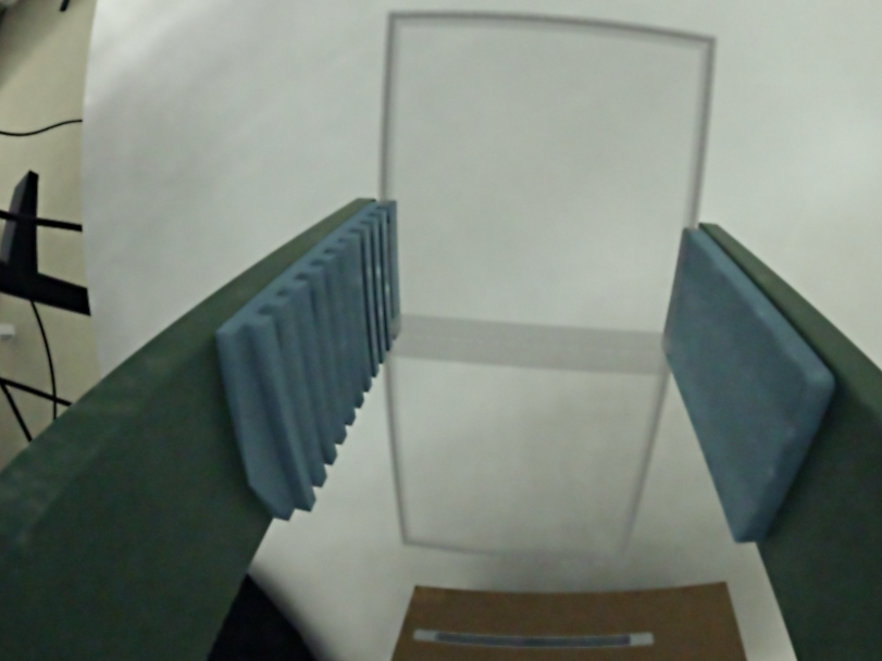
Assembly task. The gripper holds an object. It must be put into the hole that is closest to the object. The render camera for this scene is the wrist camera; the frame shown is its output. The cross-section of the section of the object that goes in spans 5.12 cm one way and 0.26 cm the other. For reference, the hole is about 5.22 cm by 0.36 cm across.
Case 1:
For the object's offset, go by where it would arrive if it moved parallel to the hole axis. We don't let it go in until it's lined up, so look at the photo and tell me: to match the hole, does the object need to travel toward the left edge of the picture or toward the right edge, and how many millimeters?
Toward the right edge, 1.3 mm
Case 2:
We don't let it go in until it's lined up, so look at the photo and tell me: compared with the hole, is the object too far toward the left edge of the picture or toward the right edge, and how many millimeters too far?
Toward the left edge, 1.3 mm
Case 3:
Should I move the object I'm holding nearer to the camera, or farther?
I should move it nearer.
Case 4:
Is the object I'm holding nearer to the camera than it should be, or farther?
It's farther than it should be.
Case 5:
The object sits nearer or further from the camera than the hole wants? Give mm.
Further, 3.0 mm.
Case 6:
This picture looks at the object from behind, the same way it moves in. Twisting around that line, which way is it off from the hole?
Counterclockwise.
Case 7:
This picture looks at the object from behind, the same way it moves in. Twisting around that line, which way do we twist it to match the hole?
Clockwise.
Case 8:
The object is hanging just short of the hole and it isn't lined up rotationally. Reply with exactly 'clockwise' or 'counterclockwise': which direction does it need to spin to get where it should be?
clockwise
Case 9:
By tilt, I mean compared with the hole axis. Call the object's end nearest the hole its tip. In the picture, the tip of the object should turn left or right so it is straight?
right
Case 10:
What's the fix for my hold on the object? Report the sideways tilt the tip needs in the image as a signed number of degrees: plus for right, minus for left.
8°
